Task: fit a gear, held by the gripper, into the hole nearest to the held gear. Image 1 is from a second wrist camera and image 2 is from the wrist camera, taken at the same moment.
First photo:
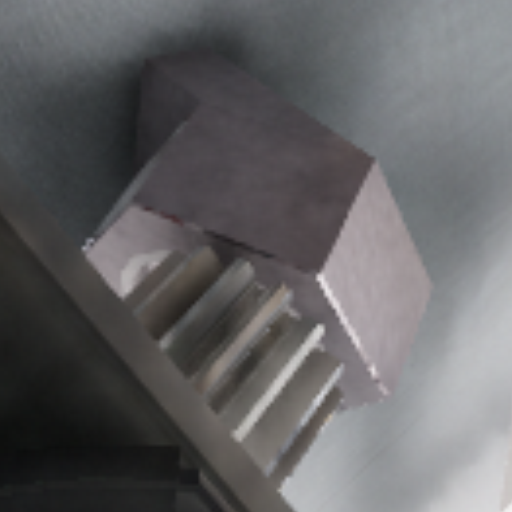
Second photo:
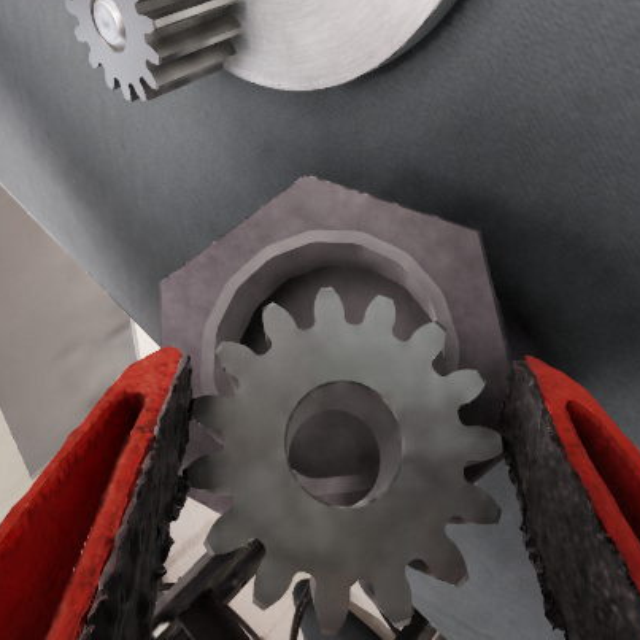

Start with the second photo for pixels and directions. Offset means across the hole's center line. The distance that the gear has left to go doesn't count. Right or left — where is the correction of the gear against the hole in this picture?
Left
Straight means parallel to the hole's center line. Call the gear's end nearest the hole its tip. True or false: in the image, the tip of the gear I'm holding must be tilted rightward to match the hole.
True
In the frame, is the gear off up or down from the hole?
down
